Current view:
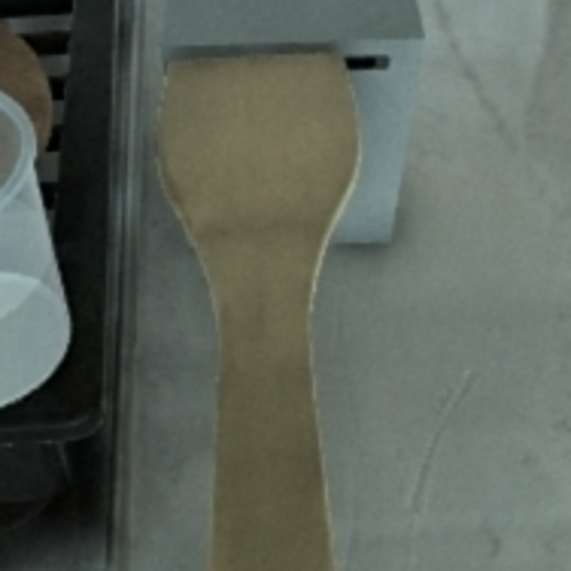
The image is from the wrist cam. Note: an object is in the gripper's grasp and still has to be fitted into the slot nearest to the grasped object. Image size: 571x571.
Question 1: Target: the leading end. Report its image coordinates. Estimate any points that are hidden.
(255, 58)

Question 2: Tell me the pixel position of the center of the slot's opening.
(286, 65)

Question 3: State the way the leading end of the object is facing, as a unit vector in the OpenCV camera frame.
[-0.01, -0.81, 0.59]

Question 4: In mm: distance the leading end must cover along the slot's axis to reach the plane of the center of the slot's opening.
0.6 mm

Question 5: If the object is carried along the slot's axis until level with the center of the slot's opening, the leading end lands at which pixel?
(255, 57)

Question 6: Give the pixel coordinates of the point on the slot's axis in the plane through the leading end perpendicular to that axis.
(286, 66)

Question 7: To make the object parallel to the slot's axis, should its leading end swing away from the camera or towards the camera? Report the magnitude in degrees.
towards, 4 deg

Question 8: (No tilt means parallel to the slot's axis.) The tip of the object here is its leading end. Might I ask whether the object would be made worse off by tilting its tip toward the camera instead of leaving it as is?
No

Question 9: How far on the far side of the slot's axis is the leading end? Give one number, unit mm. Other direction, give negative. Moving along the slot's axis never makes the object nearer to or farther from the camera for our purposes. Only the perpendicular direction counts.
-3.1

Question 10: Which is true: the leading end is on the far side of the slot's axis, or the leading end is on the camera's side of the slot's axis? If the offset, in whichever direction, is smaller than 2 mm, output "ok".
camera's side

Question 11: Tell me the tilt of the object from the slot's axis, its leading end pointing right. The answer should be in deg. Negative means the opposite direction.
-1

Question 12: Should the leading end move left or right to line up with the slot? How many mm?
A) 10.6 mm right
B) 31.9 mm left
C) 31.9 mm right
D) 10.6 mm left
A

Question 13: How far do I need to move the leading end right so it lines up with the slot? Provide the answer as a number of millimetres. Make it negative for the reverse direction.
10.6

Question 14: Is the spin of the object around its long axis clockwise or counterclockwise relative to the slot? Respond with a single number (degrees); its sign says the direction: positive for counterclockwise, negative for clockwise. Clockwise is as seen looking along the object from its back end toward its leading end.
1
